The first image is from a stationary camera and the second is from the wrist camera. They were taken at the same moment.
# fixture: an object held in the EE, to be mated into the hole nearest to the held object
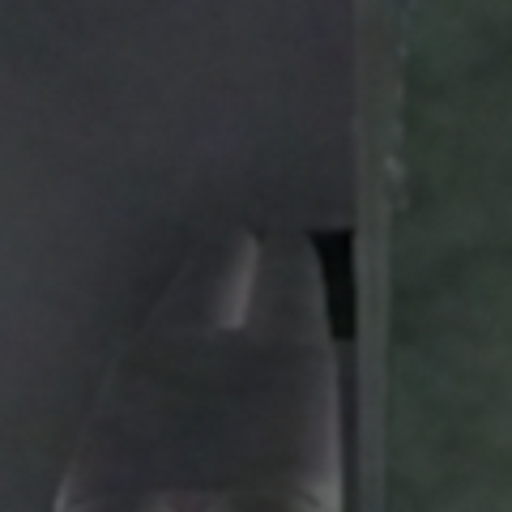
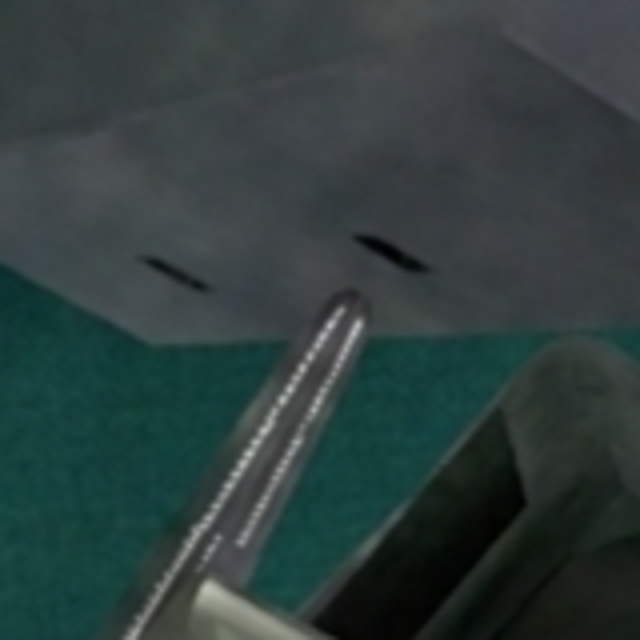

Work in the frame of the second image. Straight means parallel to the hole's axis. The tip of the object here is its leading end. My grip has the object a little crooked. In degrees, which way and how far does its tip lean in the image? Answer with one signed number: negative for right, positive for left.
-7.0°

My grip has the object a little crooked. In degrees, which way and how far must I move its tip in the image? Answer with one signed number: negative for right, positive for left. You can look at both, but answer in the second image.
7.0°

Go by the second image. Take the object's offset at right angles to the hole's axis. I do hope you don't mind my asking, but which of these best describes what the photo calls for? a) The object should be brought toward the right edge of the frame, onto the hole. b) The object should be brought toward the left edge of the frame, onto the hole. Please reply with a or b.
a

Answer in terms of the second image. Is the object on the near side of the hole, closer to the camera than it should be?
Yes

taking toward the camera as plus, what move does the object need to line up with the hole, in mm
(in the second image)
-2.0 mm

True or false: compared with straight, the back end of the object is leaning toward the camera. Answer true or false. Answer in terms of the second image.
false
